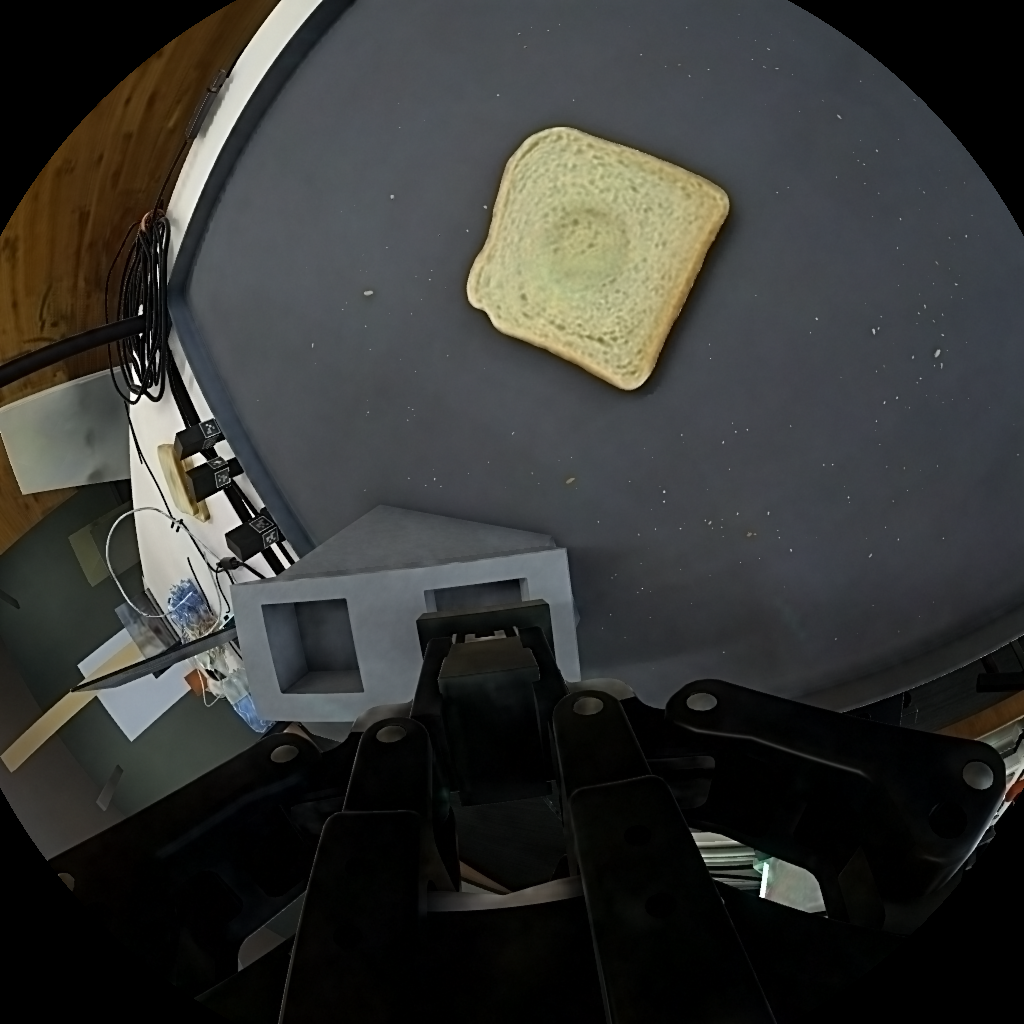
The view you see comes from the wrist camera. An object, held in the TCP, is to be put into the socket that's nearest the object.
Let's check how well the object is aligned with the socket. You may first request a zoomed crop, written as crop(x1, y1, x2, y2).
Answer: crop(380, 510, 630, 760)
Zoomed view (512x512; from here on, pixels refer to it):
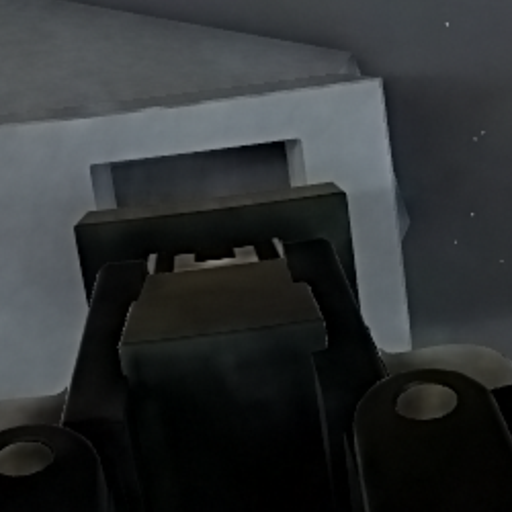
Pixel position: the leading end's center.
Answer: (226, 314)
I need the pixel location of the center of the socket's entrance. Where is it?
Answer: (210, 254)
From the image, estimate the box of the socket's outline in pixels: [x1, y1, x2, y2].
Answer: [89, 137, 327, 362]
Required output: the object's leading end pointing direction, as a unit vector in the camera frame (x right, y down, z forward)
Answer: [-0.08, 0.09, 0.99]
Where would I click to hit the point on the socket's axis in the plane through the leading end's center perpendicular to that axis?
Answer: (214, 302)
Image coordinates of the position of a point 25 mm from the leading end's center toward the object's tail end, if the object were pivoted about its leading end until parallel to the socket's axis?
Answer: (234, 367)
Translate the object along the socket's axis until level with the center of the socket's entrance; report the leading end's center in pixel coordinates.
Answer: (219, 264)
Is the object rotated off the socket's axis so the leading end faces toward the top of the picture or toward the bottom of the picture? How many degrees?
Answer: 1.2 degrees down
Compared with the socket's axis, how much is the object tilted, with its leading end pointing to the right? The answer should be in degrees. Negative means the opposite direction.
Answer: 0.8
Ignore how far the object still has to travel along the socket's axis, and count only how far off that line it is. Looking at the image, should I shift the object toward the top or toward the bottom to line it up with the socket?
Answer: Shift it toward the top of the image.
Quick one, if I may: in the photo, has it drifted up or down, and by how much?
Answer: Down, 2.2 mm
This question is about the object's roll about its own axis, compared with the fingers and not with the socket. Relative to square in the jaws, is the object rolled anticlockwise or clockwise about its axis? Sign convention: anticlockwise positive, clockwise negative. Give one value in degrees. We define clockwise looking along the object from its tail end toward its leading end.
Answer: -0.3
